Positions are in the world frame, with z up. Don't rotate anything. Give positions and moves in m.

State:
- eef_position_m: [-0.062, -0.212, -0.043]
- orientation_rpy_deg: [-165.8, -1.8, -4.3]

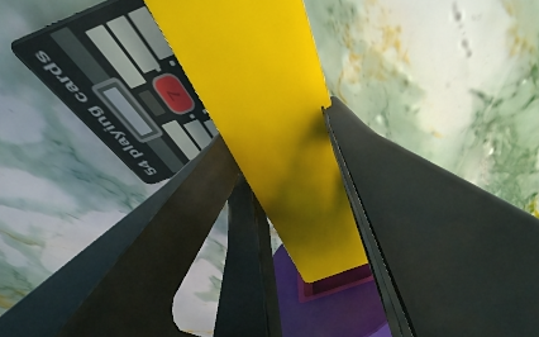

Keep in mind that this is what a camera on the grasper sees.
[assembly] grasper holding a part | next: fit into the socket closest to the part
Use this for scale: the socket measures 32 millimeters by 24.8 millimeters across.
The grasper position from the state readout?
[-0.062, -0.212, -0.043]

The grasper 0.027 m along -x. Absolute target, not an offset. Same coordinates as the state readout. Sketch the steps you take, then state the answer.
Now at [-0.062, -0.212, -0.043]
Move by [-0.027, 0.000, 0.000]
x: -0.062 - 0.027 = -0.089
y: -0.212 + 0.000 = -0.212
z: -0.043 + 0.000 = -0.043
=> [-0.089, -0.212, -0.043]
